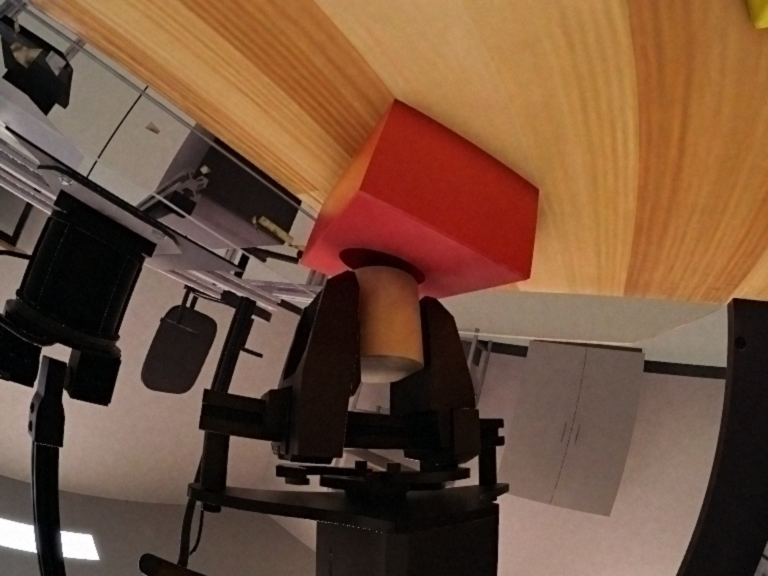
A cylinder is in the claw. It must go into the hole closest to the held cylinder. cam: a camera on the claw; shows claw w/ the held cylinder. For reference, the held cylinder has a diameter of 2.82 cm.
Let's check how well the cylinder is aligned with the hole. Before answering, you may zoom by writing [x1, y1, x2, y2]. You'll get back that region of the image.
[260, 180, 450, 370]
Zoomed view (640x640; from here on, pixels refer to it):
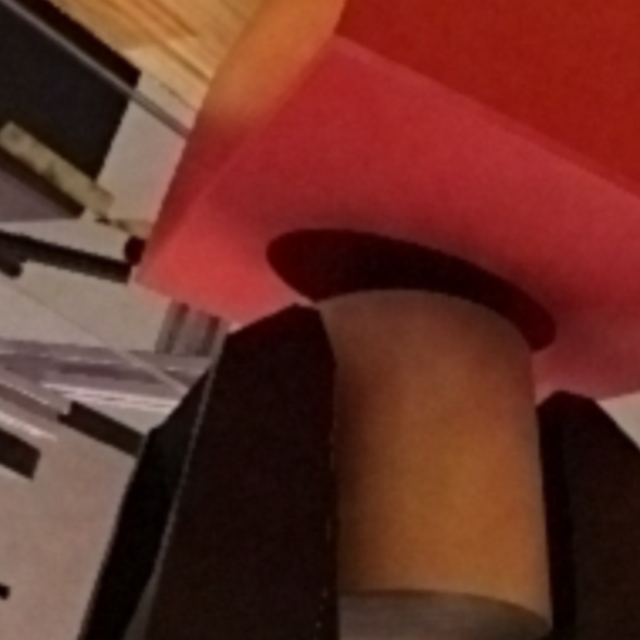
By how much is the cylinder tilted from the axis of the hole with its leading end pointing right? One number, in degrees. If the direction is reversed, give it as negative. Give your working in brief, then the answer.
Leading end at (393, 365)
20 mm back along its center line: (395, 547)
If it were straight, that would be at (337, 553)
The difference has a component of 52.9 px right
At about 10.39 px/mm, that's 52.9 / 10.39 = 5.1 mm
Its back end leans asin(5.1 / 20) = 15° that way, so its leading end points left
=> -15
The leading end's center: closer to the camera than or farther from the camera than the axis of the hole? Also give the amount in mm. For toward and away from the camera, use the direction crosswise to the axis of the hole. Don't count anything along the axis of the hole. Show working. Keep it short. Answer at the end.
Leading end at (393, 365), hole at (409, 297)
Gap along the axis ≈ 6.7 mm
Pushed straight in, it lands at (412, 305)
Its miss has a component of 6.4 px farther from the camera
Scale that way ≈ 3.02 px/mm
Offset = 6.4 / 3.02 = 2.1 mm
=> 2.1 mm farther
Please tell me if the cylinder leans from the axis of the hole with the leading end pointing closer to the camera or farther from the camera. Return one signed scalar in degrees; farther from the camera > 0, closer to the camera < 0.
18
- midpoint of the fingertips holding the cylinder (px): (400, 406)
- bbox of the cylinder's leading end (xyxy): [256, 285, 531, 430]
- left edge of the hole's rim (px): (266, 254)
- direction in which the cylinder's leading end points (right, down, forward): [-0.02, -0.85, 0.52]
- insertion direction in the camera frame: [0.27, -0.93, 0.26]
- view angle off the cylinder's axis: 59°
